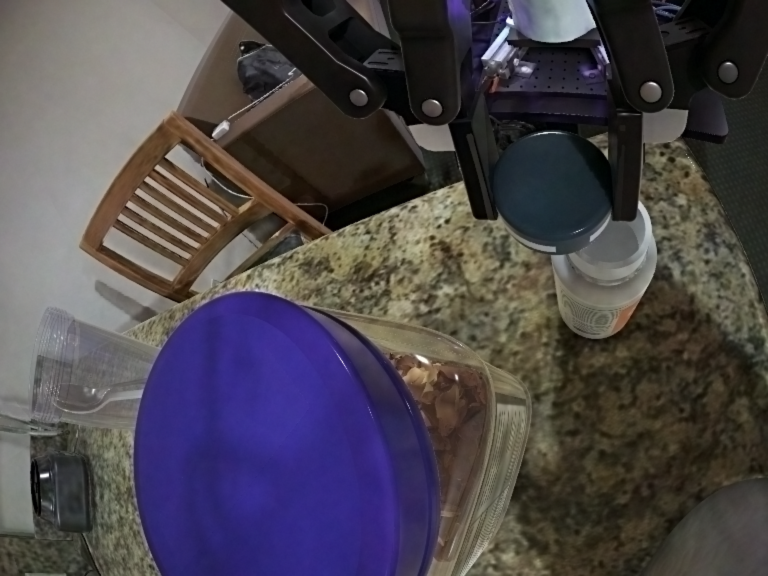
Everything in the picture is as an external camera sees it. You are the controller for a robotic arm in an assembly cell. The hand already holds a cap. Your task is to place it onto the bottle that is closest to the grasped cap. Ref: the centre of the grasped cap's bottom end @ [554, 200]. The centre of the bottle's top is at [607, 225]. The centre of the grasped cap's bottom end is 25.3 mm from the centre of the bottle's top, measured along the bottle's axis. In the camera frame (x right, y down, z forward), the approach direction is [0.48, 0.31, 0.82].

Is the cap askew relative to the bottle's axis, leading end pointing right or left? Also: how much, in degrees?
Left, 2°

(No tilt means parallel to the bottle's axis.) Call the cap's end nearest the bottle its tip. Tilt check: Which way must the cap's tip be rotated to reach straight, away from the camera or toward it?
The tip must be rotated 4° toward the camera.

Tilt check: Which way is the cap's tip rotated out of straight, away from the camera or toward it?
The tip is rotated 4° away from the camera.
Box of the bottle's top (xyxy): [563, 185, 651, 269]
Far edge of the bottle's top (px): [605, 185]
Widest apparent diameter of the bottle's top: 90 px
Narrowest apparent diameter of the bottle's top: 82 px
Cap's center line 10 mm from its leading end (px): [552, 184]
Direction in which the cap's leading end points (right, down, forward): [0.47, 0.25, 0.85]
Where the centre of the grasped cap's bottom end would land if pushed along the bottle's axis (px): [559, 234]
